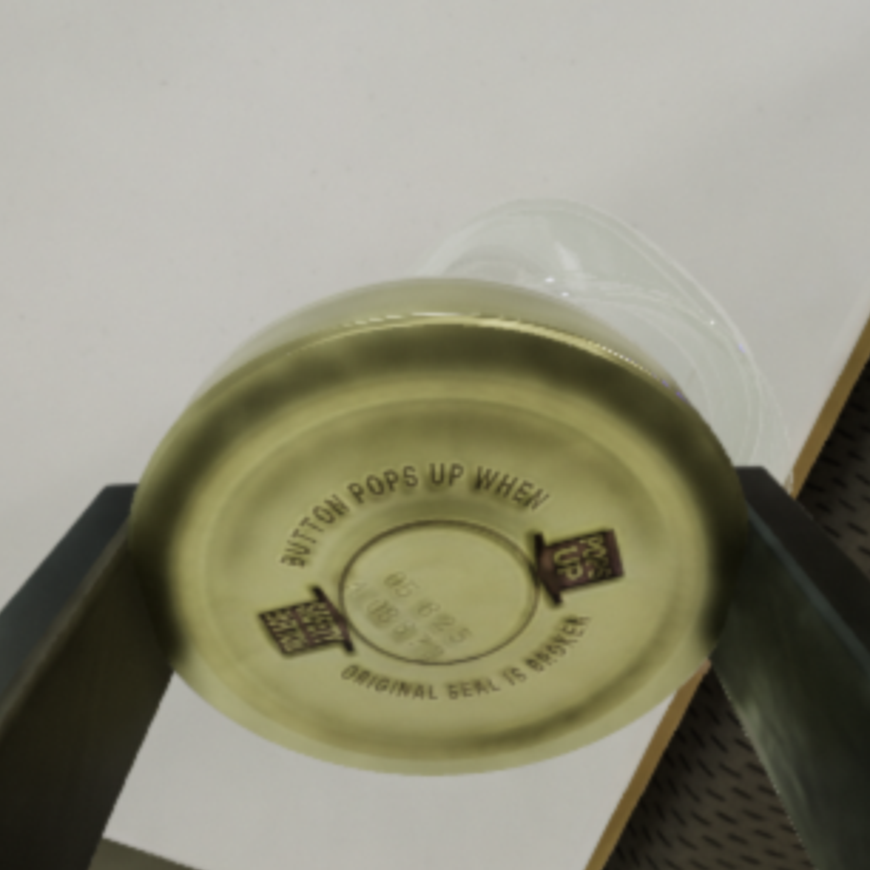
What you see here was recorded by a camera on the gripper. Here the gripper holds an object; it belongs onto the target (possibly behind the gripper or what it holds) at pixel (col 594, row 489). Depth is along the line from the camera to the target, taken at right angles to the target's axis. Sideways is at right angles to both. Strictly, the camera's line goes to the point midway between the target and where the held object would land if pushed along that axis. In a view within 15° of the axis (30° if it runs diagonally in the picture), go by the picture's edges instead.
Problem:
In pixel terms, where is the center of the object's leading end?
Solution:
(438, 528)

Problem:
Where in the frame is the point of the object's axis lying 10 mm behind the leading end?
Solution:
(440, 594)

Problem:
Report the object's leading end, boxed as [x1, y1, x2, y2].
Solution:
[165, 273, 706, 700]

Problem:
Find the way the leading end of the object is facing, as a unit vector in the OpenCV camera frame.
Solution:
[-0.02, -0.43, 0.90]

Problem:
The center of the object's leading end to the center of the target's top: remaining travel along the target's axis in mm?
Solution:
10.3 mm

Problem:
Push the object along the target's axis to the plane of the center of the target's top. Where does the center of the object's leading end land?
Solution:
(437, 496)

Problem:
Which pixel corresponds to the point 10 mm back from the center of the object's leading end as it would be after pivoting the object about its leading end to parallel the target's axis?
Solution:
(439, 570)

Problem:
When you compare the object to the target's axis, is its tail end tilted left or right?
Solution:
left

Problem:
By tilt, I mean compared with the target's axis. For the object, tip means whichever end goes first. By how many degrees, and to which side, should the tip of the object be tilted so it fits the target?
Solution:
6° to the left

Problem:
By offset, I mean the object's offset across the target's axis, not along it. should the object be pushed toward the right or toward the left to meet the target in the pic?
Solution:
toward the right

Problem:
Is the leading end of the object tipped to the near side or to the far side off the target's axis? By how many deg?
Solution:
16 deg to the near side

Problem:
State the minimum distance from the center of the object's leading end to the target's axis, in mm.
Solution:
22.1
